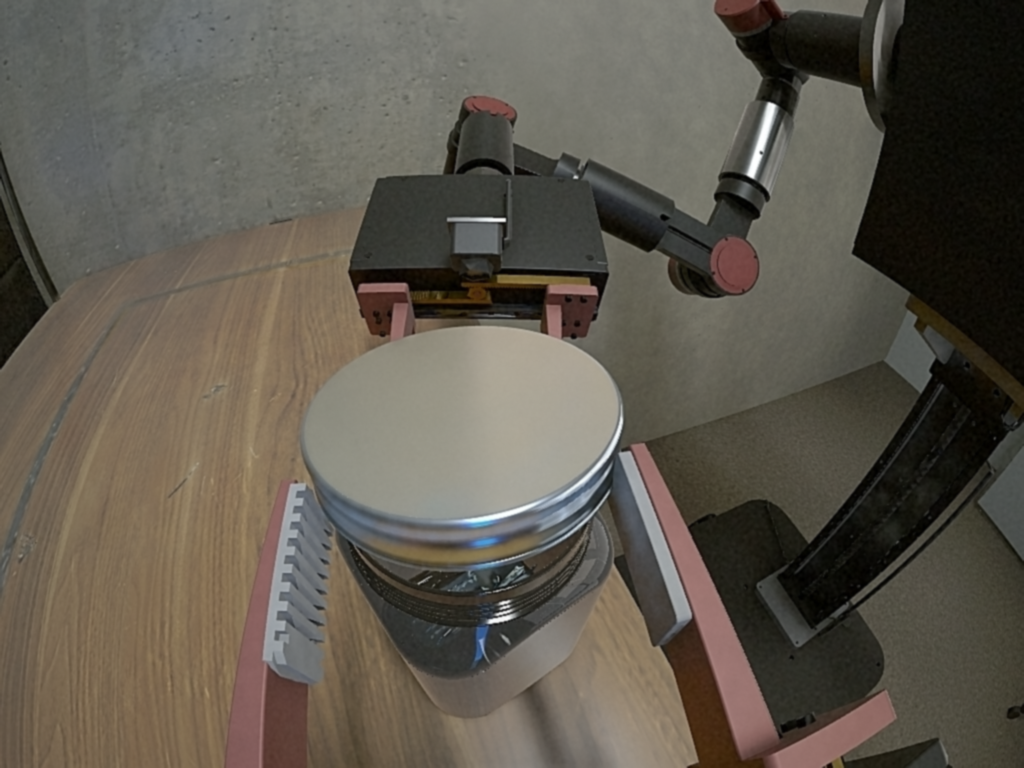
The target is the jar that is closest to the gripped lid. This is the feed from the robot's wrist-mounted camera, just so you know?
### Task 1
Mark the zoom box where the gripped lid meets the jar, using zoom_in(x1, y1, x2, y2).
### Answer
zoom_in(180, 278, 670, 768)
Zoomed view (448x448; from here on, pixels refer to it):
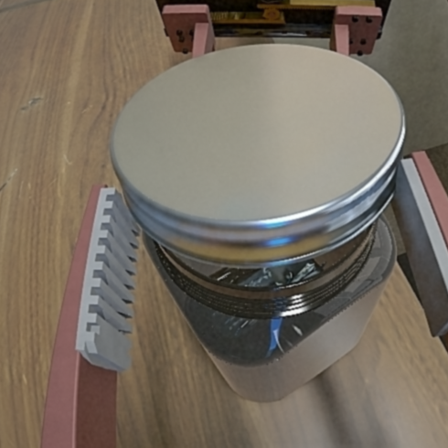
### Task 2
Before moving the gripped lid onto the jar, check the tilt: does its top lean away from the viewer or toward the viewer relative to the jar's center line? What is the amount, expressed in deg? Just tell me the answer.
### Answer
away, 6.7 degrees
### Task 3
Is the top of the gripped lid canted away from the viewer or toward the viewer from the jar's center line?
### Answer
away
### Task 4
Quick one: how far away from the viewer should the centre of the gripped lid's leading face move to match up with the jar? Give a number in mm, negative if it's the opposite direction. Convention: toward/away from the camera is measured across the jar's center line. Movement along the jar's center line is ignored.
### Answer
0.3
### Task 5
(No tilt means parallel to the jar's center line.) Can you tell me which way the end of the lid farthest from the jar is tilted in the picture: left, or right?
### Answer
Left
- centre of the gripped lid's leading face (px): (260, 152)
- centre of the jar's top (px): (261, 181)
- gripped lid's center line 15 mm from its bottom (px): (254, 111)
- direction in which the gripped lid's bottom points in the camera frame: [0.04, 0.84, 0.55]
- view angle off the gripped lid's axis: 49.6 degrees
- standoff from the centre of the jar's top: 14.0 mm
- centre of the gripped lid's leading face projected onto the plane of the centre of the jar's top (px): (262, 181)
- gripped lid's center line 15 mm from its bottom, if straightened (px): (258, 114)
